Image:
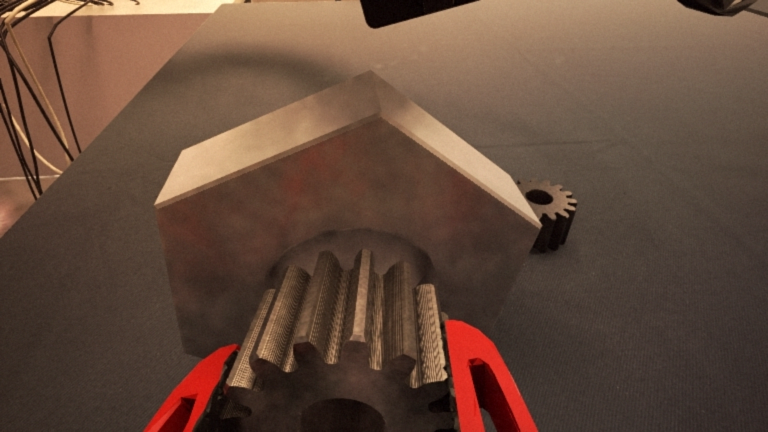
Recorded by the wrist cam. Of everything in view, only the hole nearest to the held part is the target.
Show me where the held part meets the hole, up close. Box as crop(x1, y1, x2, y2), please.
crop(110, 22, 520, 432)
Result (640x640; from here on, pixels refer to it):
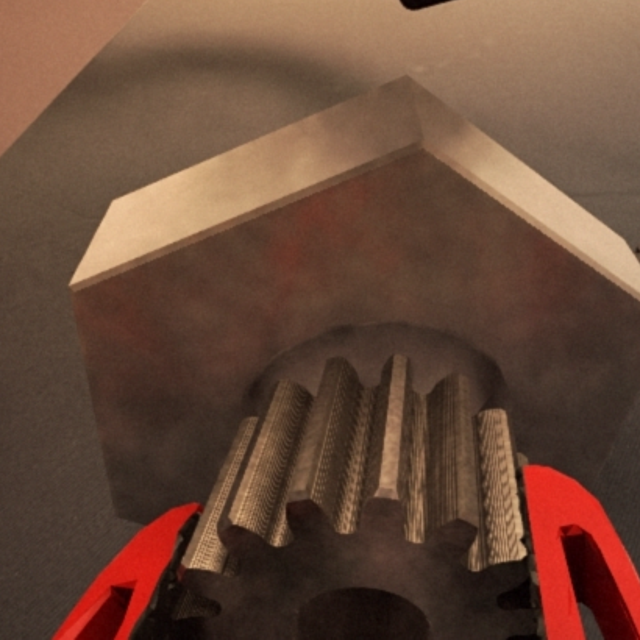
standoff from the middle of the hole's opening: 12.7 mm
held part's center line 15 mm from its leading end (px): (371, 560)
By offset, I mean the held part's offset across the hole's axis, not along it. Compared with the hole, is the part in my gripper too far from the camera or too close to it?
It's too close to the camera.
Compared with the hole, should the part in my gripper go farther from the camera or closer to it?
It should go farther from the camera.
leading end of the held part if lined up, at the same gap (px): (383, 491)
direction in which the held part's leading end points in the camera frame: [0.02, -0.46, 0.89]
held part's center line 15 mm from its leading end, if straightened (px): (388, 573)
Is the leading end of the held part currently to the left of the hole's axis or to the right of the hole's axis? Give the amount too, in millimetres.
left, 0.2 mm
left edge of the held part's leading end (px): (235, 477)
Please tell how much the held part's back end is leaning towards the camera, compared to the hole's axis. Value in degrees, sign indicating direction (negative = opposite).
11
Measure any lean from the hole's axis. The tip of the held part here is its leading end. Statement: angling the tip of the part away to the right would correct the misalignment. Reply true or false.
false
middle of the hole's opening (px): (378, 426)
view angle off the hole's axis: 48 degrees
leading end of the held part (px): (380, 476)
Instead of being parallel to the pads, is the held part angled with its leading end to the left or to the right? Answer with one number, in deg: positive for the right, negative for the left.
-1
